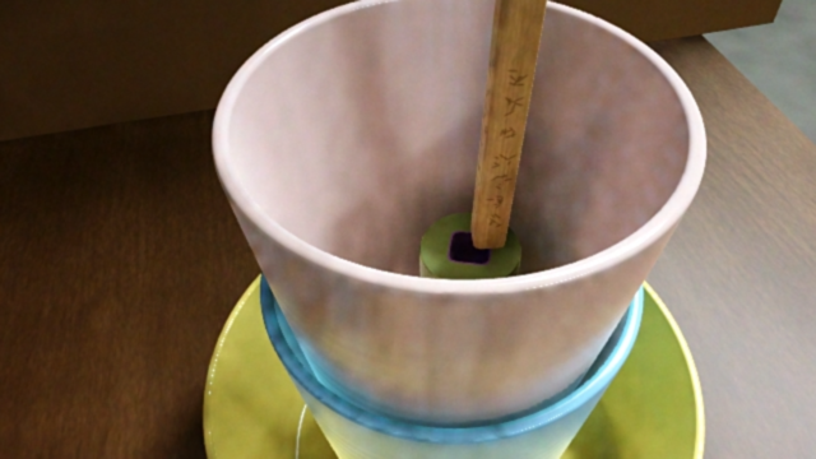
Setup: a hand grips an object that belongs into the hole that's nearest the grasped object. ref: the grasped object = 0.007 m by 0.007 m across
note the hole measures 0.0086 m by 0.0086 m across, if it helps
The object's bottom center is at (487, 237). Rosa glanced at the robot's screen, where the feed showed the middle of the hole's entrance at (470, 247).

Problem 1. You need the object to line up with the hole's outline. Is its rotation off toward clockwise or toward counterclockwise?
It's off toward counterclockwise.

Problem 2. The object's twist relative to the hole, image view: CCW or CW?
CCW

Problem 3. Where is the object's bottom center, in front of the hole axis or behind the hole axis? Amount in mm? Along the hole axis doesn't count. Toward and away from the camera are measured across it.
2.1 mm behind

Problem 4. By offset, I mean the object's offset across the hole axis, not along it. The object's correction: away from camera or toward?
Toward the camera.

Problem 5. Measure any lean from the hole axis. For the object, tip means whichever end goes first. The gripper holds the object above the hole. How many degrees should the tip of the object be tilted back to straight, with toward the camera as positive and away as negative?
+3°

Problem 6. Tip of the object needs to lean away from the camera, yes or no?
No

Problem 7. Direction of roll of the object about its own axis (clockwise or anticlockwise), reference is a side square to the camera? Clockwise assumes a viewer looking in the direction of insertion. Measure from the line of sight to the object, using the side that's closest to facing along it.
Anticlockwise

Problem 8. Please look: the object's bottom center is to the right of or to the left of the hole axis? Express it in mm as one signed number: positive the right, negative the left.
+3.6
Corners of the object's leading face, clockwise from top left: (469, 226), (500, 224), (505, 249), (473, 250)
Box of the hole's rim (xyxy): [448, 231, 491, 264]
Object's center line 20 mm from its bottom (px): (496, 173)
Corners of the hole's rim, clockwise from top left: (453, 231), (491, 235), (488, 264), (448, 260)
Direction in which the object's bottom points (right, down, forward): [0.01, 0.63, 0.77]
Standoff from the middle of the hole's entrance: 1.4 mm
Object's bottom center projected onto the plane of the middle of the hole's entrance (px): (487, 241)
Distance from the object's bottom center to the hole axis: 4.2 mm
